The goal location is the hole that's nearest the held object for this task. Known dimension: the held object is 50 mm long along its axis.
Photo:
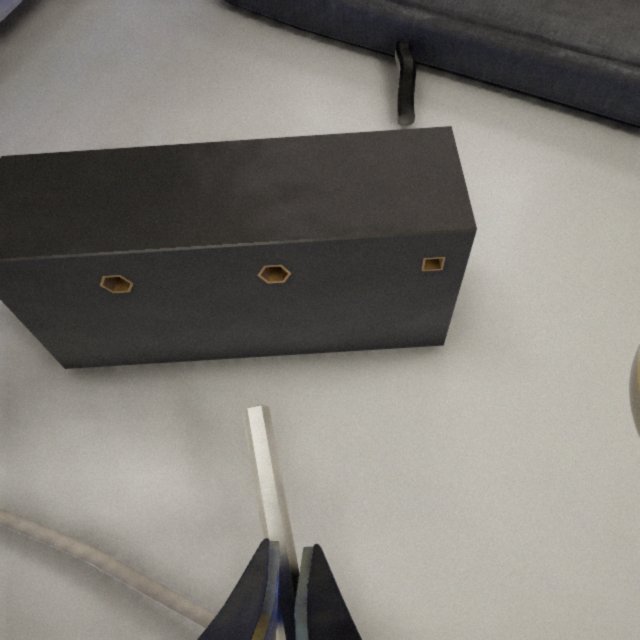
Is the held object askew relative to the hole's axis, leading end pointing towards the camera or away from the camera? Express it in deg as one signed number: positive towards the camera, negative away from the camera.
9
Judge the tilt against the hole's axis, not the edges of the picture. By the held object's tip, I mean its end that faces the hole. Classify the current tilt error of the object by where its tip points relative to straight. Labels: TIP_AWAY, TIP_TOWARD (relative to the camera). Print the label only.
TIP_TOWARD
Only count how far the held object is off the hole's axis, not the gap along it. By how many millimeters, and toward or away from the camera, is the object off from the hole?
3.7 mm away from the camera.
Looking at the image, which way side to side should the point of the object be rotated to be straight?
Right
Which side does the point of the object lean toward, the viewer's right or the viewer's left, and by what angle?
The viewer's left, 10°
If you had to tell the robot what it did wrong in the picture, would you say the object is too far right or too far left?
I'd say it's too far left.
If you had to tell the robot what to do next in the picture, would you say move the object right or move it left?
I'd say move it right.
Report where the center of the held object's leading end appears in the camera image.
x=255, y=408
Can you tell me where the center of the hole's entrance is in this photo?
x=274, y=274
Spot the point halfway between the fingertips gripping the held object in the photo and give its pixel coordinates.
x=284, y=553
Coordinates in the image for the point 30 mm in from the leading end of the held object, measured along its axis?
x=283, y=568
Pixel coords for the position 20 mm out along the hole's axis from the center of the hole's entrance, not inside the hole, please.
x=274, y=353
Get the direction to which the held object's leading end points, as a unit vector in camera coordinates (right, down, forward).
[-0.21, -0.91, 0.37]
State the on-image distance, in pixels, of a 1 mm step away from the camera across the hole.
2.7
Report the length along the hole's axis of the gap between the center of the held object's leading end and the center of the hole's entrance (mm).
30.7 mm
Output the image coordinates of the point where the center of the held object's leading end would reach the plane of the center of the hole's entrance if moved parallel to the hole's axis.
x=257, y=283
